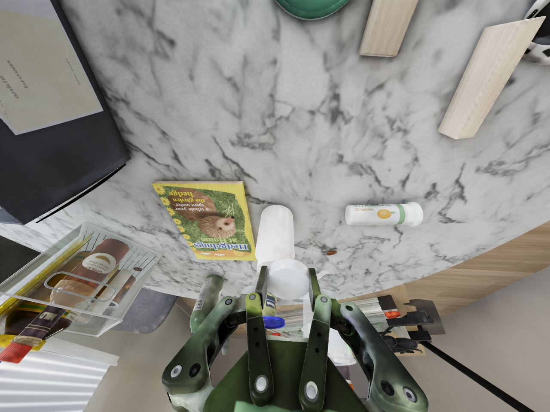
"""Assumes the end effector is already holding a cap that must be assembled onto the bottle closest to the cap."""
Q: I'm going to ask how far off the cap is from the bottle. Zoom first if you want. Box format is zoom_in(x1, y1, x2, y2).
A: zoom_in(220, 230, 350, 360)
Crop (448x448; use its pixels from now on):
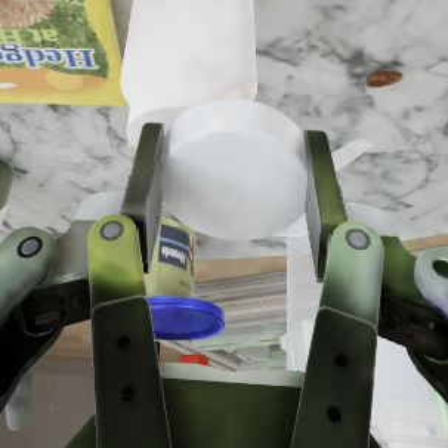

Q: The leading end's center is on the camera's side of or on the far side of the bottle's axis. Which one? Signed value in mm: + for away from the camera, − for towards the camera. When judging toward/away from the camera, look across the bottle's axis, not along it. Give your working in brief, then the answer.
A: Leading end at (234, 155), bottle at (185, 138)
Gap along the axis ≈ 9.5 mm
Pushed straight on, it lands at (234, 127)
Its miss has a component of 12.8 px towards the camera
Scale that way ≈ 1.49 px/mm
Offset = 12.8 / 1.49 = 8.6 mm
Final answer: -8.6

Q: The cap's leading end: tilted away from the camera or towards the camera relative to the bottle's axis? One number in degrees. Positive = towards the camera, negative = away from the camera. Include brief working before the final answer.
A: If it were straight, the cap would be seen about 63° from end-on
It's seen about 47° from end-on
Its back end leans 63 - 47 = 16° towards the camera, so its leading end points away from the camera
Final answer: -16

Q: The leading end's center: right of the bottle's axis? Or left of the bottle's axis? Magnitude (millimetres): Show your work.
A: Leading end at (234, 155), bottle at (185, 138)
Gap along the axis ≈ 9.5 mm
Pushed straight on, it lands at (234, 127)
Its miss has a component of 48.6 px right
Scale that way ≈ 2.92 px/mm
Offset = 48.6 / 2.92 = 16.6 mm
Final answer: 16.6 mm right
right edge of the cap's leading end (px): (308, 160)
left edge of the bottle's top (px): (126, 135)
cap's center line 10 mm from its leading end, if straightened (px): (234, 186)
